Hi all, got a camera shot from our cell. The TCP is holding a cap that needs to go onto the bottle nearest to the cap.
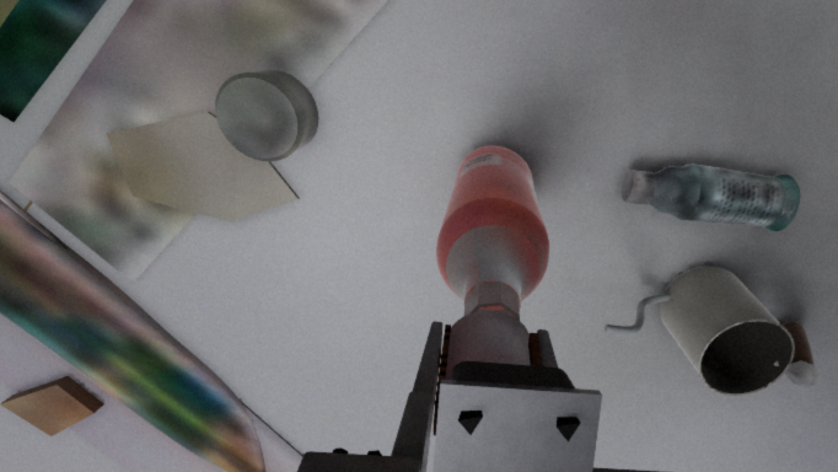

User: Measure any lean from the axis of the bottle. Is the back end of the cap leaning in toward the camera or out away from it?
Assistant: away

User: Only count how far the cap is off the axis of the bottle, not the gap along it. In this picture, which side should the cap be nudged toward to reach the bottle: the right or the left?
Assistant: It should be nudged toward the right.

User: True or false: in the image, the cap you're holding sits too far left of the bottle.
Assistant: True

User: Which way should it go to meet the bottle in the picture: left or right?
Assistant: Right

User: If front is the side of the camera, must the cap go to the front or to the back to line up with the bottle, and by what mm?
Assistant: To the back, 2.8 mm.
